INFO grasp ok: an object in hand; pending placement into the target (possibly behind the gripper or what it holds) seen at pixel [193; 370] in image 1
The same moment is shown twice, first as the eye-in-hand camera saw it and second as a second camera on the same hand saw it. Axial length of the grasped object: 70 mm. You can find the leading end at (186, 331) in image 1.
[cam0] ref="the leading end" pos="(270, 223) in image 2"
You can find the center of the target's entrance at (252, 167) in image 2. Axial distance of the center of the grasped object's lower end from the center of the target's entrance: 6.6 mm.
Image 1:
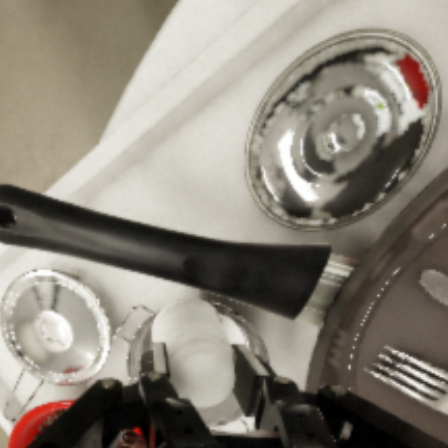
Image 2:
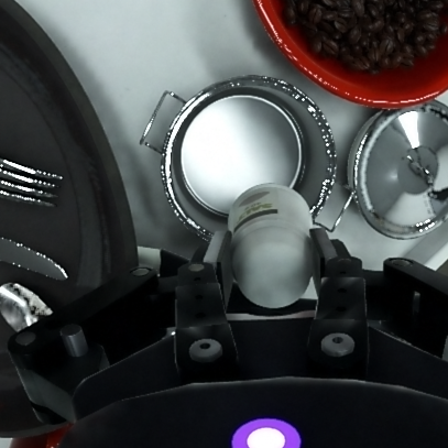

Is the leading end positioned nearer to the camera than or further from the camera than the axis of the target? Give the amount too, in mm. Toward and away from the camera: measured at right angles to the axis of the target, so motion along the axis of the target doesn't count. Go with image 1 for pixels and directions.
30.1 mm nearer

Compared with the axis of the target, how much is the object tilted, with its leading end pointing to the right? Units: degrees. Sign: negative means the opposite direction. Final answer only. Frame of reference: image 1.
-13

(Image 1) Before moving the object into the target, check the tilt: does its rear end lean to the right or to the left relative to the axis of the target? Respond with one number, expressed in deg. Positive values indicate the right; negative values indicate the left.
13

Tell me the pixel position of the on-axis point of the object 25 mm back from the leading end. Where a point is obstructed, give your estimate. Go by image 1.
(191, 346)

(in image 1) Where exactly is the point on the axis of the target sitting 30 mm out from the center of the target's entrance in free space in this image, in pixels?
(189, 391)

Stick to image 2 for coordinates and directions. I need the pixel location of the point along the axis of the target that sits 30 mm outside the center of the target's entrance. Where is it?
(265, 178)

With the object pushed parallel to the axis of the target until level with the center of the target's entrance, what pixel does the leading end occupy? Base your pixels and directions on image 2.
(267, 219)

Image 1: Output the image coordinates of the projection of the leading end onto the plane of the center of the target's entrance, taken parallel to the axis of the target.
(187, 328)
